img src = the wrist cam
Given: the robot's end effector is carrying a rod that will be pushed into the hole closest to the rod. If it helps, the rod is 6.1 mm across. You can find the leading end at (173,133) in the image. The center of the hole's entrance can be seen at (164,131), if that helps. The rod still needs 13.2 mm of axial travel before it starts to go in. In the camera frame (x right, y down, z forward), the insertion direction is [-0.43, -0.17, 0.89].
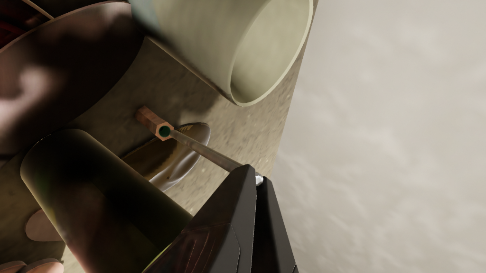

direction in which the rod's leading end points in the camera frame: [-0.44, -0.15, 0.89]
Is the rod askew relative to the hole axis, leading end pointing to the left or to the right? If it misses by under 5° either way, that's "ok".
ok
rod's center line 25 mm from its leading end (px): (181,138)
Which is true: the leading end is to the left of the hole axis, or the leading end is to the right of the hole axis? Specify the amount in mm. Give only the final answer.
3.7 mm right
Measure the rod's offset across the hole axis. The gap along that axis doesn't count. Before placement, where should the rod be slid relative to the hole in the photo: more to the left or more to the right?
It should be slid more to the left.
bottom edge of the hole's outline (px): (164,136)
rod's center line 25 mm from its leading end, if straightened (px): (181,139)
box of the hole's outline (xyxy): [159, 126, 170, 136]
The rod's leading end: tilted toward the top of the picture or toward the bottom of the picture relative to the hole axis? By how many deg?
1.4° down
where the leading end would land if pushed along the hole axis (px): (169,130)
